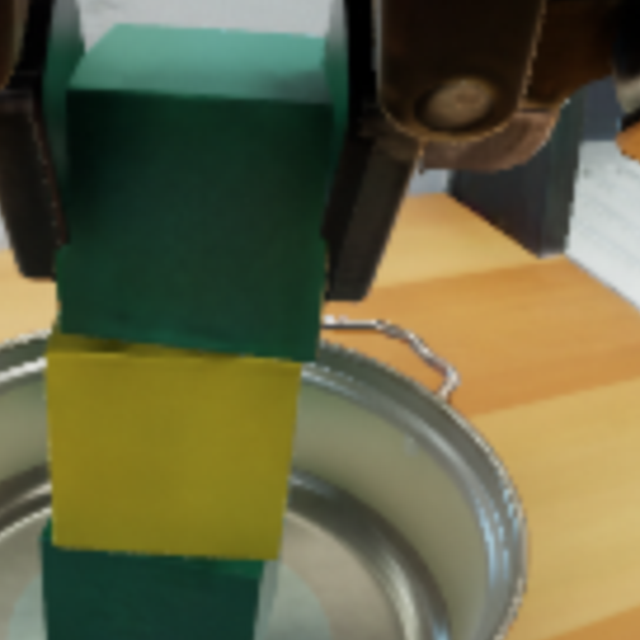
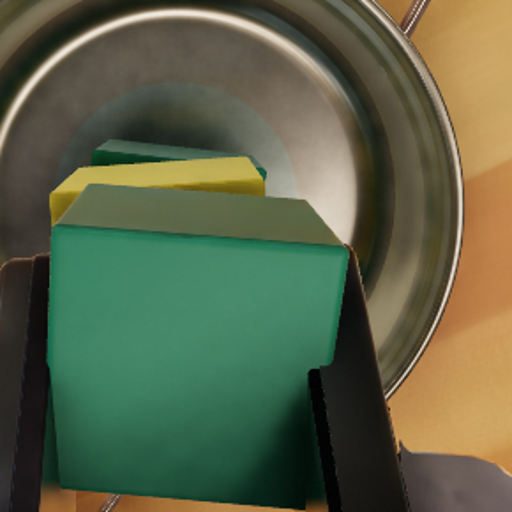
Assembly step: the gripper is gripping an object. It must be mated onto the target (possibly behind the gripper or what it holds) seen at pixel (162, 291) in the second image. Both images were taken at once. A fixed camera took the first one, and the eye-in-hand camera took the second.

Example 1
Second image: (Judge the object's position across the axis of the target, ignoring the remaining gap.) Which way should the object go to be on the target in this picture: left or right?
left
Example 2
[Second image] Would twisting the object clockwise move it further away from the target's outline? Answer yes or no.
Yes
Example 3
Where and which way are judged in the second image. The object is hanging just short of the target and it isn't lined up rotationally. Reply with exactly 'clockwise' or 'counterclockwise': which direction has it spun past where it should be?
clockwise
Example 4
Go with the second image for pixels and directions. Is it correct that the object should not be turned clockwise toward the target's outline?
Yes
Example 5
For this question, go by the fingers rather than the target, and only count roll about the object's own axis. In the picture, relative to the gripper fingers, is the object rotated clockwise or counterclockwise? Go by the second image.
It's rotated clockwise.
